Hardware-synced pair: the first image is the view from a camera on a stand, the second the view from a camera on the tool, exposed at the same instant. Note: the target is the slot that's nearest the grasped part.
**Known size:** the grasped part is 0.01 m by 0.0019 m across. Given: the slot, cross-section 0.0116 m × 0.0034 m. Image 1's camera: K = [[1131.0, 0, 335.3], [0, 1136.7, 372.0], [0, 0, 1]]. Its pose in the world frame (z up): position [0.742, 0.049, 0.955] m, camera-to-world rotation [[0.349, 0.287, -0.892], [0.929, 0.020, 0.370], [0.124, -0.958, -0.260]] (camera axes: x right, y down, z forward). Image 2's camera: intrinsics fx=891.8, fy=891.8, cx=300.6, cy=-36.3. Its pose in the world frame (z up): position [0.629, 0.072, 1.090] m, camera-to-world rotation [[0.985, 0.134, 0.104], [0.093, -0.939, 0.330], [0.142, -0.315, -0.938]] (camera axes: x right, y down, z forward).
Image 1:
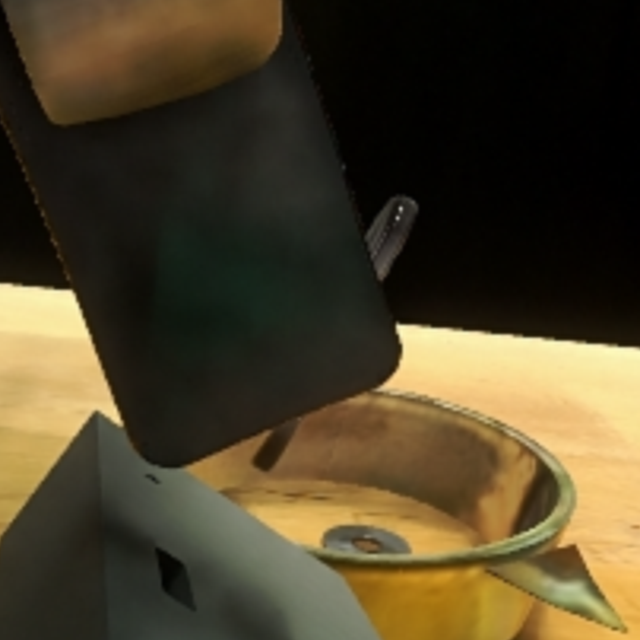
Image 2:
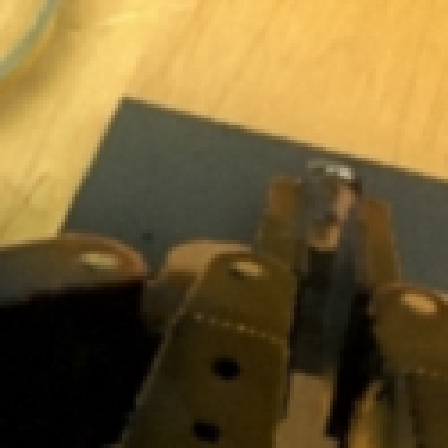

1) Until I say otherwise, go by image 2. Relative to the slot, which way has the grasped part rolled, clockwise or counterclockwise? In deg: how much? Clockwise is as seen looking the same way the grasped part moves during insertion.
7° clockwise

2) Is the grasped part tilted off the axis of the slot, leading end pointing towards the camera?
No

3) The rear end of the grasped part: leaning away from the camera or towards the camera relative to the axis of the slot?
Towards
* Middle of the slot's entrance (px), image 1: [174, 577]
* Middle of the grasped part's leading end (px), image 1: [256, 464]
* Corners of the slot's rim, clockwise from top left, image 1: [154, 544], [185, 564], [197, 613], [163, 592]
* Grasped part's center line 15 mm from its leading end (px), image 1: [342, 311]
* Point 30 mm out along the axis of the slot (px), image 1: [383, 296]
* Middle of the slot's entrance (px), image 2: [300, 277]
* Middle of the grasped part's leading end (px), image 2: [312, 242]
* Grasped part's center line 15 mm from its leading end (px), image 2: [326, 201]
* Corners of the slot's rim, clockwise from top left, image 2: [273, 261], [331, 277], [329, 293], [269, 277]
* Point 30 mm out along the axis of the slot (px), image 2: [330, 179]
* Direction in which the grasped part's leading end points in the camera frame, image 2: [-0.15, 0.68, 0.72]
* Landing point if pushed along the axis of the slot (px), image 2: [301, 278]
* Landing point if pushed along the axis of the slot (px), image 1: [173, 576]
